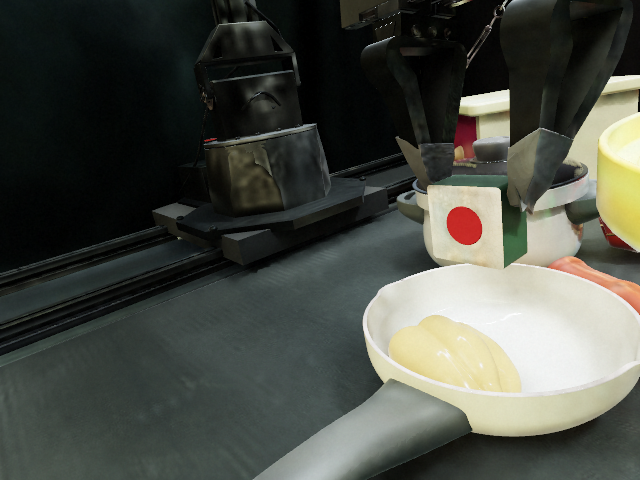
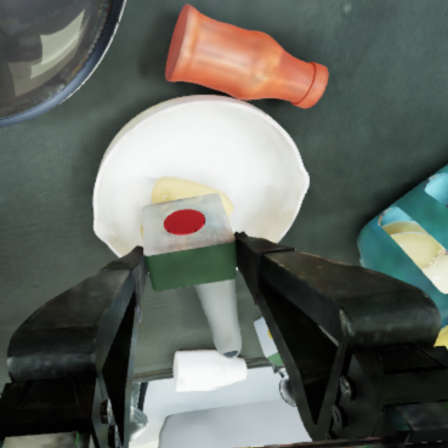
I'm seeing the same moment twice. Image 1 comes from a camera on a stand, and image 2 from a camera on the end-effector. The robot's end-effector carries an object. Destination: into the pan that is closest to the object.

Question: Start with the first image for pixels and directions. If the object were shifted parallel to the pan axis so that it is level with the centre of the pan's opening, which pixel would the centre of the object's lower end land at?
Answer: [481, 298]
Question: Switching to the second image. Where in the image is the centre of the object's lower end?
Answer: [182, 216]
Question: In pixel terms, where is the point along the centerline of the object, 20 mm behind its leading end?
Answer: [187, 242]
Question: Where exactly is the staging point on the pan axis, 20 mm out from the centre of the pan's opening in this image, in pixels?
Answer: [204, 228]
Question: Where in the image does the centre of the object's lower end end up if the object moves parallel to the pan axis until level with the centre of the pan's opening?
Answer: [177, 192]
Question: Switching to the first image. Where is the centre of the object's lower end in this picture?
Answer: [478, 256]
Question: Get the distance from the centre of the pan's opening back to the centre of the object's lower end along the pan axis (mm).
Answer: 22
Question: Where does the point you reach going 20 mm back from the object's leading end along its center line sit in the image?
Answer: [476, 216]
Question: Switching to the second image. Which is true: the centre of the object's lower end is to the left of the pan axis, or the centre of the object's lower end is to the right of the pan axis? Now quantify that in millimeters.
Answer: 9 mm left
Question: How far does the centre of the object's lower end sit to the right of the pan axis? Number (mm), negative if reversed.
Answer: -9
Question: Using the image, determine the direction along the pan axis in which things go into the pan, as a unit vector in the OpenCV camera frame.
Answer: [-0.07, -0.64, 0.77]
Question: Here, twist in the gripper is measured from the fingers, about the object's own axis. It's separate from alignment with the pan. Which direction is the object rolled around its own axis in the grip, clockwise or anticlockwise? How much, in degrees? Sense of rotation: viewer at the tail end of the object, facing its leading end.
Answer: 4 degrees anticlockwise
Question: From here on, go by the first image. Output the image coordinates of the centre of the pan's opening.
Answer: [488, 313]
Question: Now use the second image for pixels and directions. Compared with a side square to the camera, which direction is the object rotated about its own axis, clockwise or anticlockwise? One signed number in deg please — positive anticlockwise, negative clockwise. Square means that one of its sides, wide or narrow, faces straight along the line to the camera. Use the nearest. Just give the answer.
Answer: -2
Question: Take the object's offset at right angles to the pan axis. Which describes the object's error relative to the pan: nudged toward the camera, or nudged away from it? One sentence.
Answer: It's nudged toward the camera.
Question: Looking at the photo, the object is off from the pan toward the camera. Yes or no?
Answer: Yes
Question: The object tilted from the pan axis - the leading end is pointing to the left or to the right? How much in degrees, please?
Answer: 0 degrees
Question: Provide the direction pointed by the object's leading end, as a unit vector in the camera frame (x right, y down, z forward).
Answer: [-0.06, -0.63, 0.77]
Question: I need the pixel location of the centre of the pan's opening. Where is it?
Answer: [198, 206]
